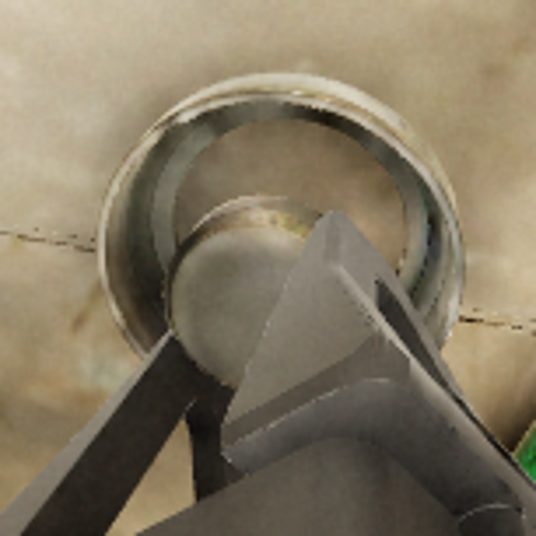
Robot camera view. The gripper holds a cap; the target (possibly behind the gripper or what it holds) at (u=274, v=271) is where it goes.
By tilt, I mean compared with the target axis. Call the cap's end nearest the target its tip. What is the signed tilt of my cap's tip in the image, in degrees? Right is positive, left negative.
5°
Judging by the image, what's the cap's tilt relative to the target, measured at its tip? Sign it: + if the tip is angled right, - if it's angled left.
5°
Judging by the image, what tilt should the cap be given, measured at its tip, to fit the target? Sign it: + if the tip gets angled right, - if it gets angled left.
-5°
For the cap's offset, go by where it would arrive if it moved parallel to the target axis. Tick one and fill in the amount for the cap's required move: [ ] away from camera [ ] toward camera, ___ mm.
Toward camera, 1.2 mm
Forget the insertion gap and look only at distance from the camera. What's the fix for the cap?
Move it toward the camera.
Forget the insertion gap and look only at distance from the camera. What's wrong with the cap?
Too far from the camera.
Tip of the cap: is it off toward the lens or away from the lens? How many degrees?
Away from the lens, 4°
